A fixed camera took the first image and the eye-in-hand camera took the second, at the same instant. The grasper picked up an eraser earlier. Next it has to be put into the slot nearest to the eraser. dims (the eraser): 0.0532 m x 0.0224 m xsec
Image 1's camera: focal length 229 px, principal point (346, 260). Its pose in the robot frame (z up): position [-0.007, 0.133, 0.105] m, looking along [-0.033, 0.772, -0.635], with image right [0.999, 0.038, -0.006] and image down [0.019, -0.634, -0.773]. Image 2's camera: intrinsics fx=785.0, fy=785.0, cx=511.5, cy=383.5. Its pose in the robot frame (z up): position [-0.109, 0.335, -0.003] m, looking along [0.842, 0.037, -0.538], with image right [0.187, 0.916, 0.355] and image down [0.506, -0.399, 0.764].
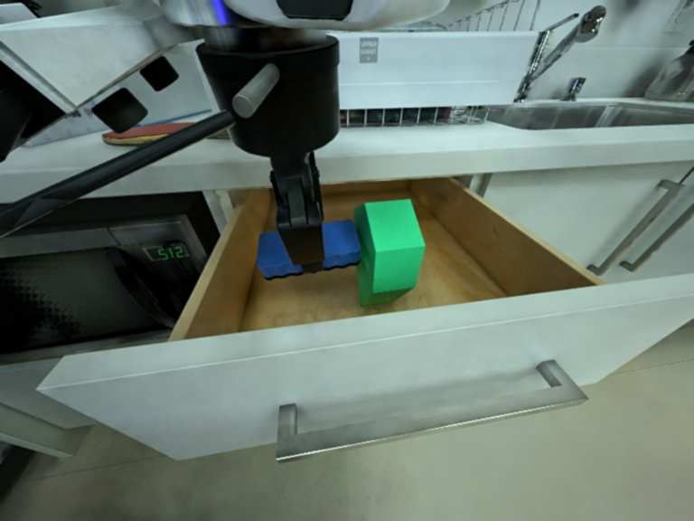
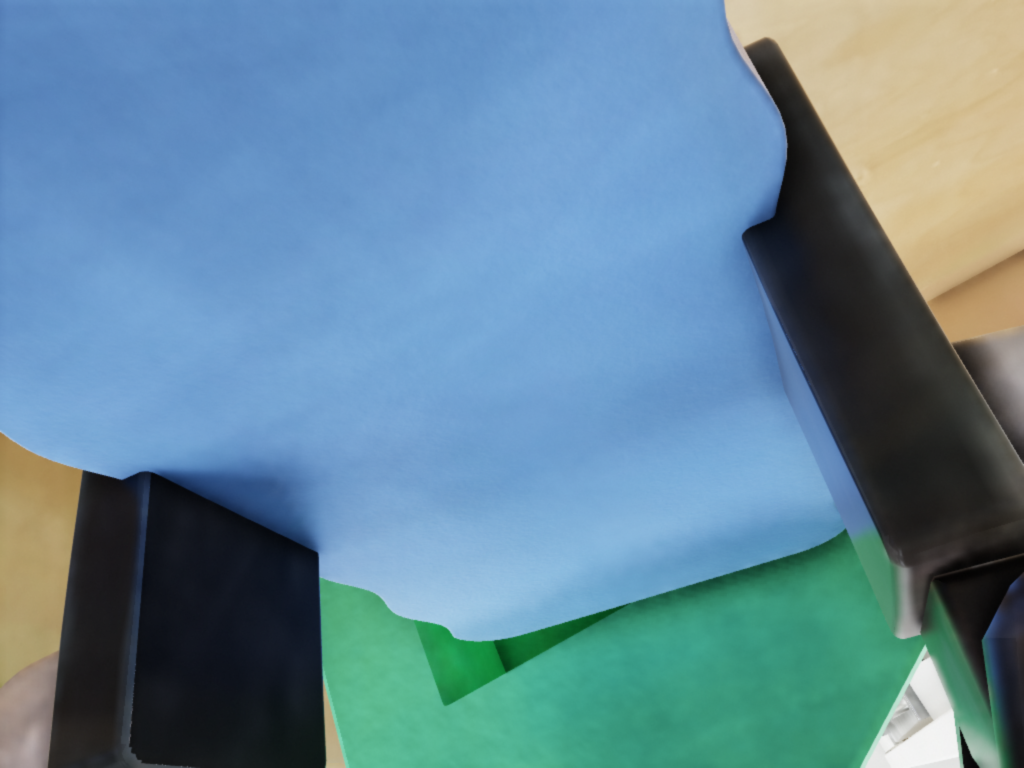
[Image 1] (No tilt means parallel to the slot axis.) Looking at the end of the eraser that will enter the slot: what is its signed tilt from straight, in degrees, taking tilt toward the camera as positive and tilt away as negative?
3°
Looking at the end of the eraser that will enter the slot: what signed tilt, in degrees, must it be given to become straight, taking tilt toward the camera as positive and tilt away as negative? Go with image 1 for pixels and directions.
-3°
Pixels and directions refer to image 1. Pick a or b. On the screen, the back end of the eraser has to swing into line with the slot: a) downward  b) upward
b
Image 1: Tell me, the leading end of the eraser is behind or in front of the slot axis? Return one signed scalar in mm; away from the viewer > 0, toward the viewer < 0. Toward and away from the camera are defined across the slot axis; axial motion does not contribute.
6.6
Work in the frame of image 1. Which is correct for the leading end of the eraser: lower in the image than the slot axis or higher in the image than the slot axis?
higher
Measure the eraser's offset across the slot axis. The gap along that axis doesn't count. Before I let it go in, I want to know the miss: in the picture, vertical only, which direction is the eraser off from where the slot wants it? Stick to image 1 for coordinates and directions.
Up
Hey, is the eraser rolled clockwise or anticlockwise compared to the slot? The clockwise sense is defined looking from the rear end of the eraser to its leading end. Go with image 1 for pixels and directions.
clockwise
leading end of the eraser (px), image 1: (357, 240)
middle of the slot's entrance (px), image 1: (362, 247)
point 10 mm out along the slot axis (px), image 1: (353, 248)
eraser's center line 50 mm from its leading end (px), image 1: (313, 248)
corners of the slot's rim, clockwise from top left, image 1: (357, 226), (369, 253), (368, 271), (356, 243)
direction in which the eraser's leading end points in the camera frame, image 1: [0.98, -0.17, 0.09]
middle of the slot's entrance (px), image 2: (570, 543)
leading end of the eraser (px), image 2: (634, 520)
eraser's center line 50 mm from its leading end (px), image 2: (477, 338)
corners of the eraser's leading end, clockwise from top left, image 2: (479, 498), (766, 398), (827, 547), (501, 642)
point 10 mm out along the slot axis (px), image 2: (547, 525)
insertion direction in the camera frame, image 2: [0.39, 0.40, 0.83]
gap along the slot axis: 3.4 mm
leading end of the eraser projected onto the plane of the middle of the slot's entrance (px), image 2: (640, 526)
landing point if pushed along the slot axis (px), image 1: (360, 240)
